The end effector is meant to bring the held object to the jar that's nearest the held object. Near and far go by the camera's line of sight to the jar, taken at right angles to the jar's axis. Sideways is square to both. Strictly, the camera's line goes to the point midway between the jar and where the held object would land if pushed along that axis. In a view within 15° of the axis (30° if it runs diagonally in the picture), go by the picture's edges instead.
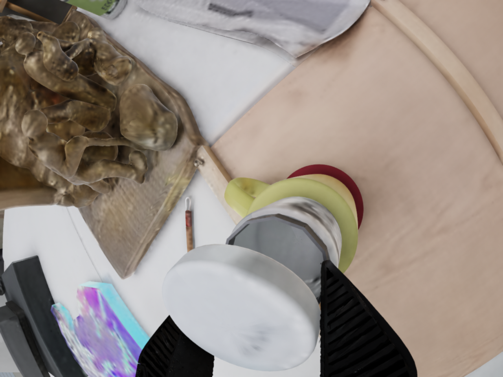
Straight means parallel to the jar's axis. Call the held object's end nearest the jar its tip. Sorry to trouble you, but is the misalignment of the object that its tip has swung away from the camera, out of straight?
No
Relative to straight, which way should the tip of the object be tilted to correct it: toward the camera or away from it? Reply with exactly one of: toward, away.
away
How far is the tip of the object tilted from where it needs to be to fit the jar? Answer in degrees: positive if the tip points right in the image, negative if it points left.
-9°
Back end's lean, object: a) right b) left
a
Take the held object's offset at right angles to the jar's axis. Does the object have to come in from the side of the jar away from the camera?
Yes
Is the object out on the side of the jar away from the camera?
Yes
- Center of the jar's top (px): x=272, y=272
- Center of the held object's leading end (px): x=242, y=308
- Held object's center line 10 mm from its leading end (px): x=231, y=328
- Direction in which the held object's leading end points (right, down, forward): [0.35, -0.36, 0.86]
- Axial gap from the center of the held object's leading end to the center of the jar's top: 26.6 mm
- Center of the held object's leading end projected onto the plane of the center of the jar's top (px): x=265, y=280
